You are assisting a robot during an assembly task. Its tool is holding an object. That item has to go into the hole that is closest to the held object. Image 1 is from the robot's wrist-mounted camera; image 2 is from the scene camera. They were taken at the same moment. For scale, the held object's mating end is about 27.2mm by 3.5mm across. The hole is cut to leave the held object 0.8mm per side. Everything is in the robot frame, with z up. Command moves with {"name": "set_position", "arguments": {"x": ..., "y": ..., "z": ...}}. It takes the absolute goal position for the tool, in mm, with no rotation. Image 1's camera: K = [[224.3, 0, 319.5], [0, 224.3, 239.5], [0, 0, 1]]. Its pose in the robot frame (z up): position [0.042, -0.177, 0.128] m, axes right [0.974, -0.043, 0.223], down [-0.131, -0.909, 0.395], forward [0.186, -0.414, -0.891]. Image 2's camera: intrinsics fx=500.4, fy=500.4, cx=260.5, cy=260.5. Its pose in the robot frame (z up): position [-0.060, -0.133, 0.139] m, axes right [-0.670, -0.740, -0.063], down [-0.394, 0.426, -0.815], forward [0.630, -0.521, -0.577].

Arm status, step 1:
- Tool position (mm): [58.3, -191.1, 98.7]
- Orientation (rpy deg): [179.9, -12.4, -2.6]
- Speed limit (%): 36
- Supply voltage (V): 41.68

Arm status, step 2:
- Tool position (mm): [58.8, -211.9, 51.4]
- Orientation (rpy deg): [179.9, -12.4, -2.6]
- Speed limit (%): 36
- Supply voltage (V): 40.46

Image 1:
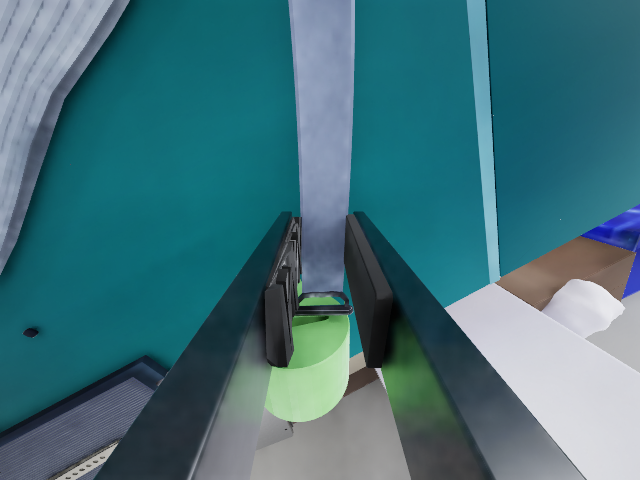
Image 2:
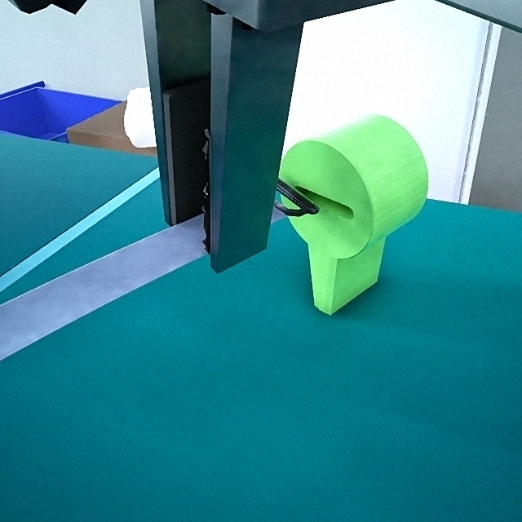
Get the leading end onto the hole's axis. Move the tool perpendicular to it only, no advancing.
{"name": "set_position", "arguments": {"x": 48.3, "y": -211.9, "z": 49.3}}
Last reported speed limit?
36%
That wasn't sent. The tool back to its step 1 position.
{"name": "set_position", "arguments": {"x": 58.3, "y": -191.1, "z": 98.7}}
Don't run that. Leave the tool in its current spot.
{"name": "set_position", "arguments": {"x": 58.8, "y": -211.9, "z": 51.4}}
